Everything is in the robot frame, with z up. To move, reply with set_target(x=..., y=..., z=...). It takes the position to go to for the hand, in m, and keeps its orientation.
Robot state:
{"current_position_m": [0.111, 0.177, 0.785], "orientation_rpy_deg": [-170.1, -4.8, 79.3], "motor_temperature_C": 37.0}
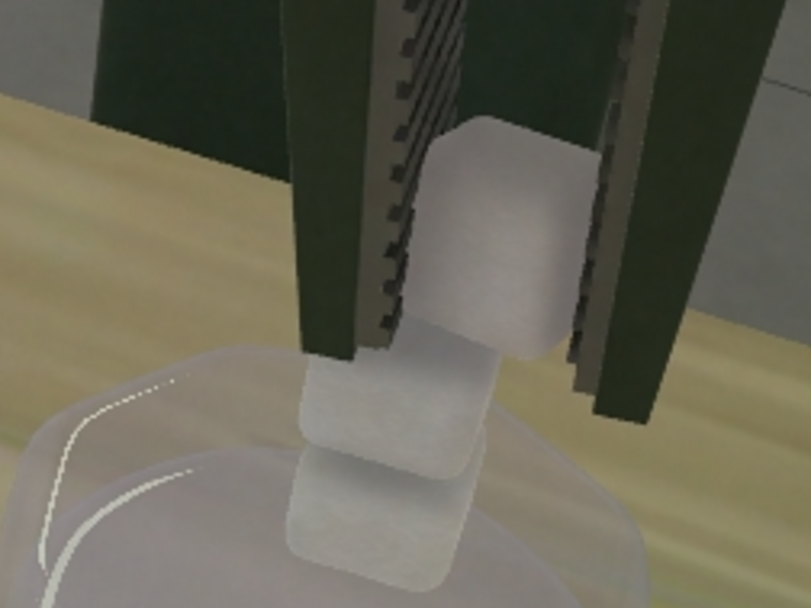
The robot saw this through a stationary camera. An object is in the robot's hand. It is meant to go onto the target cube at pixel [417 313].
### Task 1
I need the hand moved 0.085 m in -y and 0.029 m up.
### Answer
set_target(x=0.111, y=0.092, z=0.814)
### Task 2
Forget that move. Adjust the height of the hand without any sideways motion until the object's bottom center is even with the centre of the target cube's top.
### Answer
set_target(x=0.111, y=0.177, z=0.783)
